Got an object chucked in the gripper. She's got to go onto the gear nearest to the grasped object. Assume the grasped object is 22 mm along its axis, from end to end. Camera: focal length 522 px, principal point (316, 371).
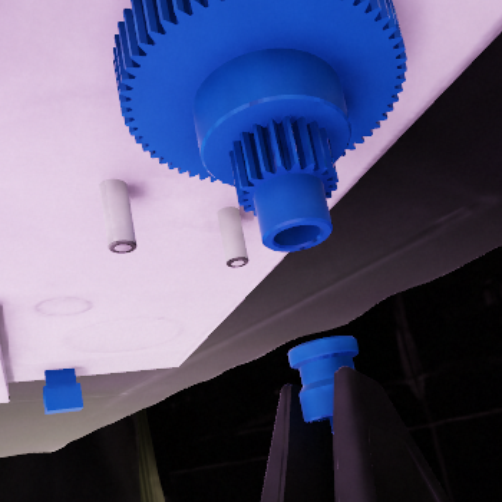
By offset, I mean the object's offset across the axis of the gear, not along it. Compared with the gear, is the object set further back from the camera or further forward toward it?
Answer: Further back
